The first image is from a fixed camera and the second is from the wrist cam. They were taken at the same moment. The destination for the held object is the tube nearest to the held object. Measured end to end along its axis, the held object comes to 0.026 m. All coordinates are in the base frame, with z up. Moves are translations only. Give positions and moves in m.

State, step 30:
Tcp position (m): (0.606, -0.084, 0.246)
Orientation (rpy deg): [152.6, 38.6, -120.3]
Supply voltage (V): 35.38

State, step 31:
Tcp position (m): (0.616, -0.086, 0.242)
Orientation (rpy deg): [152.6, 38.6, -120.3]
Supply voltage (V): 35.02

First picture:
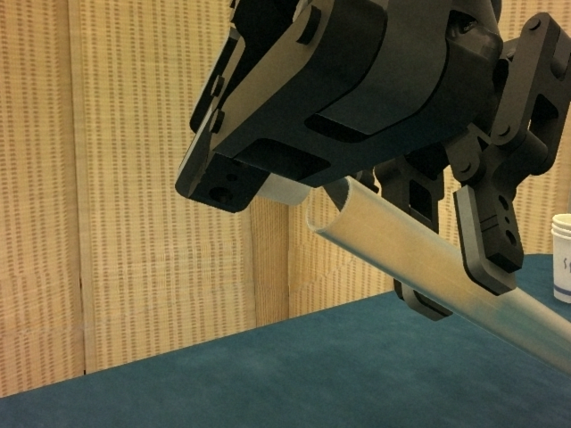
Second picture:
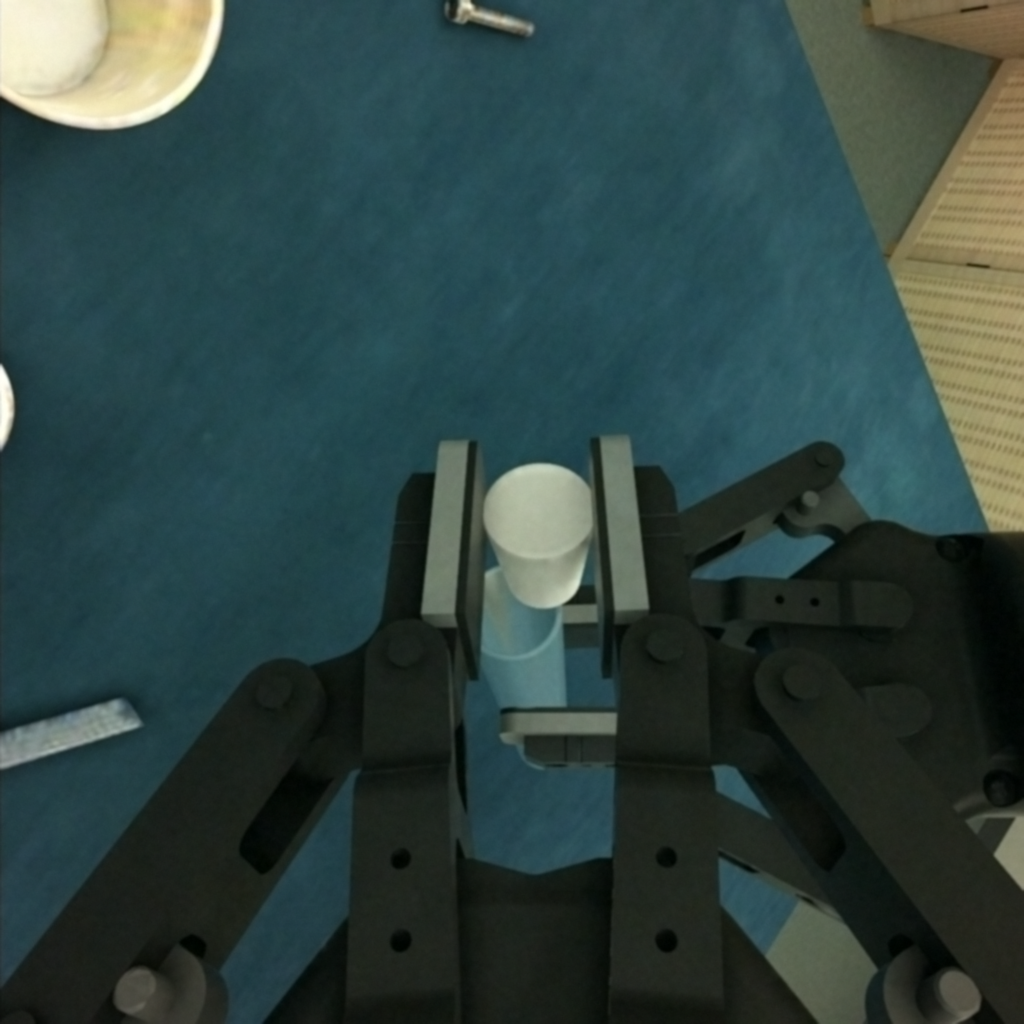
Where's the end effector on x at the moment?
0.616
